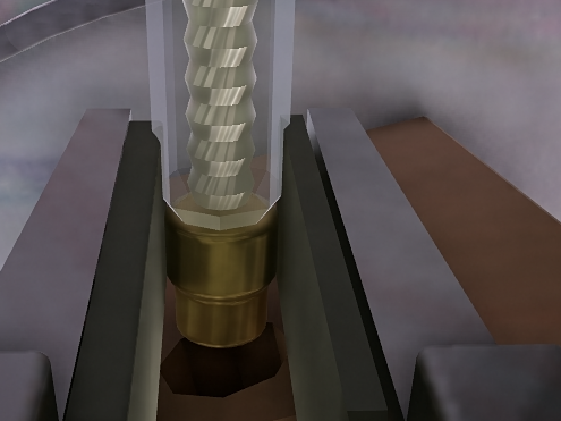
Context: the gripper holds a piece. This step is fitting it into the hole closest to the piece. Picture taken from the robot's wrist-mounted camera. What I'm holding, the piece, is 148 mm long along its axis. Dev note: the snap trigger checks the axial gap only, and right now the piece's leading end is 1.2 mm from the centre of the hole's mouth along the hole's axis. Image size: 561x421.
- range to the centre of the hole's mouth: 7.9 cm
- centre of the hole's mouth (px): [225, 356]
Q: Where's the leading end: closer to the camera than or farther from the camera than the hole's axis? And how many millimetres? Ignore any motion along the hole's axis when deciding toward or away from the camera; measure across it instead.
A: farther, 3.4 mm
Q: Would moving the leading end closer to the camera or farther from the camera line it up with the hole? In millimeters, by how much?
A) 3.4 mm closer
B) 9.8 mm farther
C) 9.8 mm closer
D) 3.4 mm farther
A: A
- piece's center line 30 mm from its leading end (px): [219, 26]
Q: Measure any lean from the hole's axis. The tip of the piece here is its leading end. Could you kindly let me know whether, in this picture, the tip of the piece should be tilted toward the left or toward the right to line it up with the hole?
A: The tip should be tilted toward the right.
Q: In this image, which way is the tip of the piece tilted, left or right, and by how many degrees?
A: Left, 12 degrees
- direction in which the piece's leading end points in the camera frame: [-0.01, 0.86, 0.50]
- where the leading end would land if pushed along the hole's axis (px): [224, 338]
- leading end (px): [221, 328]
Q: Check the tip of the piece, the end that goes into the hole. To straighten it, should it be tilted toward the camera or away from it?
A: Toward the camera
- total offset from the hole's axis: 3.4 mm
